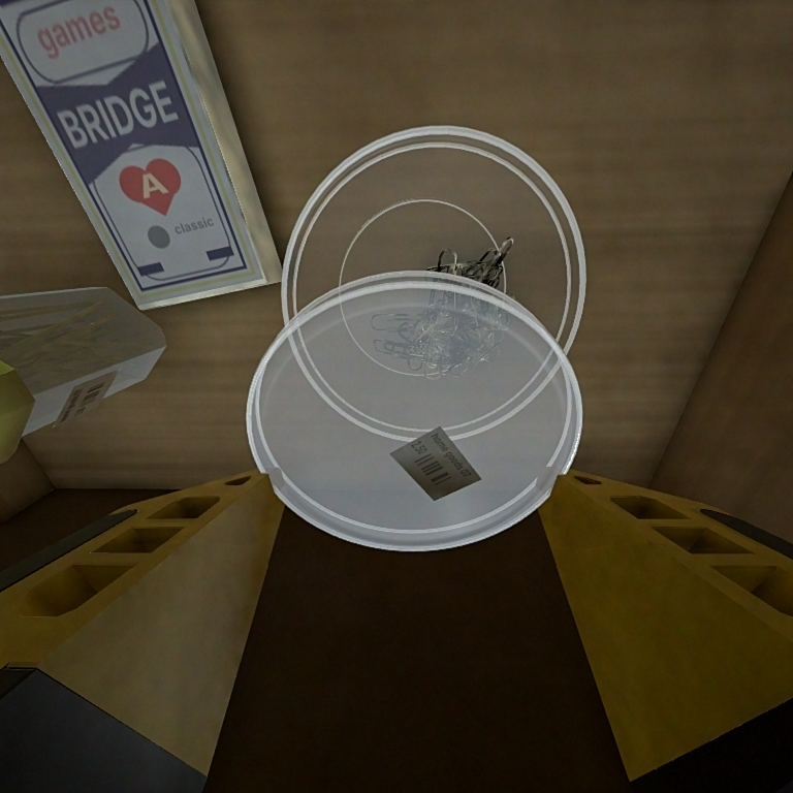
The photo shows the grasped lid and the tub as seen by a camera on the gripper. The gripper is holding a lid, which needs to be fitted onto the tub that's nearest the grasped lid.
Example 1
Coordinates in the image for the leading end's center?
(410, 435)

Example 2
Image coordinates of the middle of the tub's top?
(430, 318)

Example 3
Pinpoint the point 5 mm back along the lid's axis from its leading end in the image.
(410, 445)

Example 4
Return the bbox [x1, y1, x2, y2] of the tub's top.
[281, 121, 587, 442]

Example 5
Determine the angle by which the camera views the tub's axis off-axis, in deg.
11

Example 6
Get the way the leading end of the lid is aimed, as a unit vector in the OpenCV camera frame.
[0.03, -0.50, 0.87]

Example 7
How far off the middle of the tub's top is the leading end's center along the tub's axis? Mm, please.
Hard to tell from nearly end-on: roughly 4 to 15 mm. A side view would help.

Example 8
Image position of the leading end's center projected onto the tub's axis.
(432, 325)

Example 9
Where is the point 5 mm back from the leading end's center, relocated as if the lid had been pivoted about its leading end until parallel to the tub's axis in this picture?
(410, 444)

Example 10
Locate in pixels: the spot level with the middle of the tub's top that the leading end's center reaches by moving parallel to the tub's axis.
(410, 420)

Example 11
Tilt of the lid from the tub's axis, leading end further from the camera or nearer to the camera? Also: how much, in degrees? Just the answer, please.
5° nearer

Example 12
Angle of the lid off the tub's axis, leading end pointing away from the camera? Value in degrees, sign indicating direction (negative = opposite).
-5

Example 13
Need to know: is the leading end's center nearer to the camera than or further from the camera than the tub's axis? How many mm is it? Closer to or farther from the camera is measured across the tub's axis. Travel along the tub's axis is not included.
32.4 mm further

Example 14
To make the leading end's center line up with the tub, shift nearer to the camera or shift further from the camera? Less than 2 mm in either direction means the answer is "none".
nearer

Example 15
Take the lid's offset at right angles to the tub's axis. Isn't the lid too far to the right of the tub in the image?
No
